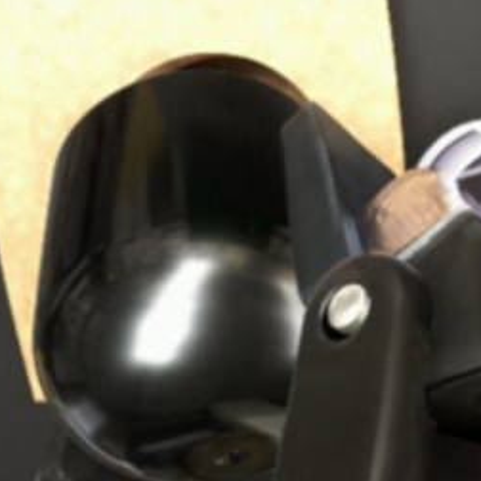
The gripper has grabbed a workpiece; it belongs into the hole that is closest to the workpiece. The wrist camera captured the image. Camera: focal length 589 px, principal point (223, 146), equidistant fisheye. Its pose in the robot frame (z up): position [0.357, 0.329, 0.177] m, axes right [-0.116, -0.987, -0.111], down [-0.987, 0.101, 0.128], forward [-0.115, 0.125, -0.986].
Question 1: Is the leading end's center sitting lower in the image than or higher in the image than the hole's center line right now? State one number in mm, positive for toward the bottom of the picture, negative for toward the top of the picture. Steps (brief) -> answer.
Leading end at (194, 196), hole at (211, 177)
Gap along the axis ≈ 21.7 mm
Pushed straight in, it lands at (209, 176)
Its miss has a component of 1.5 px toward the top of the picture
Scale that way ≈ 4.42 px/mm
Offset = 1.5 / 4.42 = 0.3 mm
Answer: -0.3
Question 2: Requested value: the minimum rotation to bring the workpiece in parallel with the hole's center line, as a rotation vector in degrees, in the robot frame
[-10, 29, 0]
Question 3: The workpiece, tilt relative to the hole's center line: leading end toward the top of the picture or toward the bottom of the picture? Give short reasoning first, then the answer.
Leading end at (194, 196)
50 mm back along its center line: (227, 441)
If it were straight, that would be at (119, 294)
The difference has a component of 167.1 px toward the bottom of the picture
At about 7.32 px/mm, that's 167.1 / 7.32 = 22.8 mm
Its back end leans asin(22.8 / 50) = 27° that way, so its leading end points toward the top of the picture
Answer: up
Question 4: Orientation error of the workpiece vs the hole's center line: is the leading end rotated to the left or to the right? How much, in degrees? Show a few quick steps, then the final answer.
Leading end at (194, 196)
50 mm back along its center line: (227, 441)
If it were straight, that would be at (119, 294)
The difference has a component of 91.9 px to the right
At about 8.51 px/mm, that's 91.9 / 8.51 = 10.8 mm
Its back end leans asin(10.8 / 50) = 12° that way, so its leading end points to the left
Answer: left, 12°
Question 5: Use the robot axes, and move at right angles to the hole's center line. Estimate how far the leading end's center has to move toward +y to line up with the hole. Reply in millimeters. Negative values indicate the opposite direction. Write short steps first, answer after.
Move to the right ≈ 0.3 mm, along [-0.12, -0.99, 0.00]
Move toward the bottom of the picture ≈ 0.3 mm, along [-0.99, 0.12, 0.00]
y: 0.3 × -0.99 + 0.3 × 0.12 = -0.3 mm
Answer: -0.3
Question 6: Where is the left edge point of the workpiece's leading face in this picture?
(55, 211)
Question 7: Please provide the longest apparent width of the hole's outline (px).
245 px
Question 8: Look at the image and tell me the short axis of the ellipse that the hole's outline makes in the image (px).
237 px
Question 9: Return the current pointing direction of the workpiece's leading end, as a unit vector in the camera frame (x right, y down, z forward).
[-0.12, -0.57, 0.82]
